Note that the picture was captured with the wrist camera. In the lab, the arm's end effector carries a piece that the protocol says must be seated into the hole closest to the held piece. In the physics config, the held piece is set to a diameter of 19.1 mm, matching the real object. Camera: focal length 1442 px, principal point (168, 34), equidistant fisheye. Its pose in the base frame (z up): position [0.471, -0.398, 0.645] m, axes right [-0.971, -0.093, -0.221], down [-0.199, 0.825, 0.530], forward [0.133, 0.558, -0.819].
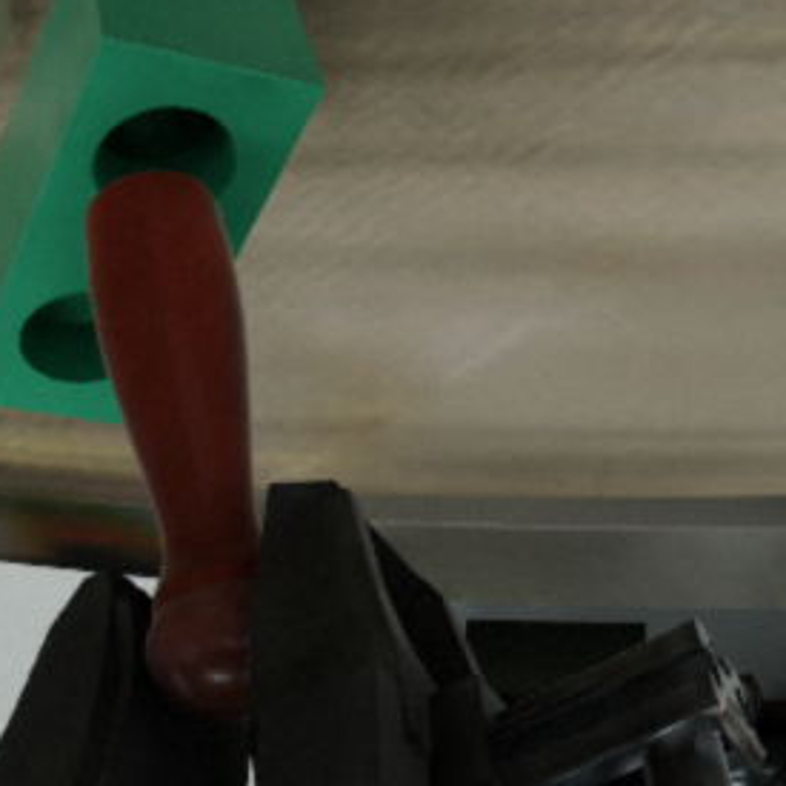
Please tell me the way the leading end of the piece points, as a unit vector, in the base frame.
[0.37, -0.12, -0.92]
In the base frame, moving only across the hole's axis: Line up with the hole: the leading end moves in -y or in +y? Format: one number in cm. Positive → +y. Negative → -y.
-0.27
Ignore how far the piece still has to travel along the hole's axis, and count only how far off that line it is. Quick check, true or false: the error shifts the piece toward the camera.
False
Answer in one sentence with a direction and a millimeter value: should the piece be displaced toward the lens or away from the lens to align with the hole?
It should be displaced 2.0 mm toward the lens.
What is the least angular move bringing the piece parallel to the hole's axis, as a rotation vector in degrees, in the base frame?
[6, 2, 2]
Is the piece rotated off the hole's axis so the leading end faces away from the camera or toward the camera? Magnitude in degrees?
7° toward
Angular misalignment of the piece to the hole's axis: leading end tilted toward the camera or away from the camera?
Toward
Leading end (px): (149, 212)
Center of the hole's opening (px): (165, 164)
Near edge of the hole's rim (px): (155, 108)
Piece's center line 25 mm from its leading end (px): (178, 363)
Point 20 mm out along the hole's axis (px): (185, 265)
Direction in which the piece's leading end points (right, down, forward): [-0.15, -0.66, 0.74]
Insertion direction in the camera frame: [-0.13, -0.57, 0.81]
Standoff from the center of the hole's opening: 0.67 cm
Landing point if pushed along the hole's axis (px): (144, 180)
